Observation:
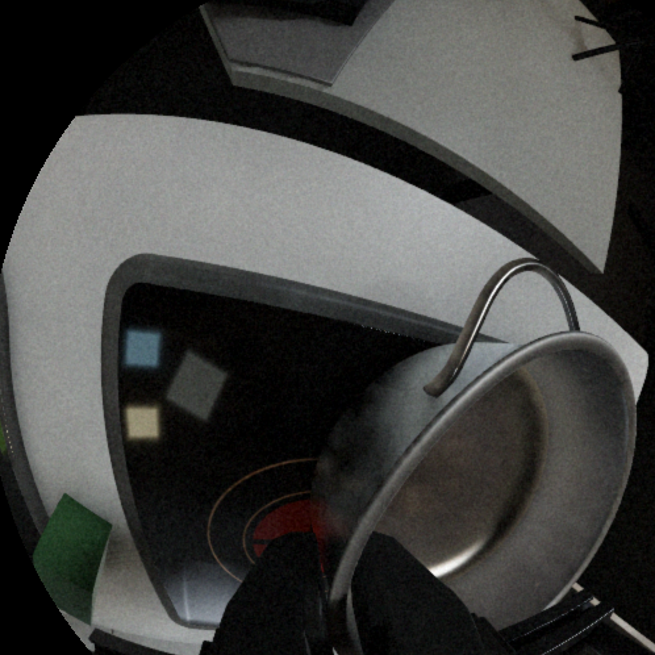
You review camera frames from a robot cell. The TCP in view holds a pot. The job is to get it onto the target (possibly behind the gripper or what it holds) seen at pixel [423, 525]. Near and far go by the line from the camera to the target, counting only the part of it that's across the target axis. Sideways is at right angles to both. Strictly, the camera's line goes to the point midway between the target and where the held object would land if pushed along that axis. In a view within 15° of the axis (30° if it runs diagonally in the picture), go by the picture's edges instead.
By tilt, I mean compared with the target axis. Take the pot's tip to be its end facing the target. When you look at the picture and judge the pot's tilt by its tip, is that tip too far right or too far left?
The tip is too far left.
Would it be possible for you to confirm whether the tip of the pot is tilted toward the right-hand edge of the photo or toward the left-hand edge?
It is tilted toward the left-hand edge.
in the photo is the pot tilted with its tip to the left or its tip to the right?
left
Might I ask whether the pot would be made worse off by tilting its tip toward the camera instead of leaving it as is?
No
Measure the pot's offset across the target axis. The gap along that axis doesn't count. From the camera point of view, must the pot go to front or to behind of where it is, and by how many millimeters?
To behind, 34.2 mm
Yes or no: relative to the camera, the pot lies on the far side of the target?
No
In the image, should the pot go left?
Yes
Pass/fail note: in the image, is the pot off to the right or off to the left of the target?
Off to the right
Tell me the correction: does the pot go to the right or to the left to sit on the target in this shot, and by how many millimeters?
To the left, 20.8 millimeters
